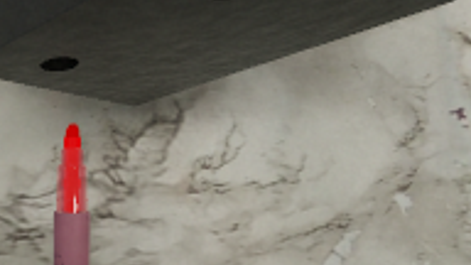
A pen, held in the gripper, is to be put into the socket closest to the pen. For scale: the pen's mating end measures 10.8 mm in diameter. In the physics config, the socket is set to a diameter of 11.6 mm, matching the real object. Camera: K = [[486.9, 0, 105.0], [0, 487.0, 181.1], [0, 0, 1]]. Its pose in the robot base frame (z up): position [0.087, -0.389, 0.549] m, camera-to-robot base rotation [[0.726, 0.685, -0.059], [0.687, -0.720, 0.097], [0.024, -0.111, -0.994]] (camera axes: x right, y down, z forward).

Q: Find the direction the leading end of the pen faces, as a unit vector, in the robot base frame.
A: [-0.68, 0.72, 0.15]
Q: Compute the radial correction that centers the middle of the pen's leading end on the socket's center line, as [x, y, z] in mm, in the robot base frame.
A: [-1.1, -1.4, 0.2]
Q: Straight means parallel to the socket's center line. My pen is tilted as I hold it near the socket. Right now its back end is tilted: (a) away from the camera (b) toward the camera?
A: a
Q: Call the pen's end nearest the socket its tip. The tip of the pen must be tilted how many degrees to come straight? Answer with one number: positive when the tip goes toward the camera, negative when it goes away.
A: -8.9°
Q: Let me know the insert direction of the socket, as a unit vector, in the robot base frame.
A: [-0.77, 0.64, 0.00]
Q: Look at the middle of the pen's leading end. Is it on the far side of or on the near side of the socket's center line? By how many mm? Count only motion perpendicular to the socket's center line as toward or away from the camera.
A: far side, 0.2 mm
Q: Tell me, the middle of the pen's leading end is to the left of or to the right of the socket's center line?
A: right
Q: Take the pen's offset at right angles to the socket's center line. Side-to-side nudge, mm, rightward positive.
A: -1.8 mm
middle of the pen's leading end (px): (72, 123)
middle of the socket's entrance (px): (59, 64)
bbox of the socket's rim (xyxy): [39, 57, 79, 71]
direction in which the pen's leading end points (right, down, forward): [0.01, -1.00, -0.04]
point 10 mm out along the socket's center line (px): (63, 97)
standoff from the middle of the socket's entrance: 18.1 mm
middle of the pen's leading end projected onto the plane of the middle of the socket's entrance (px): (65, 64)
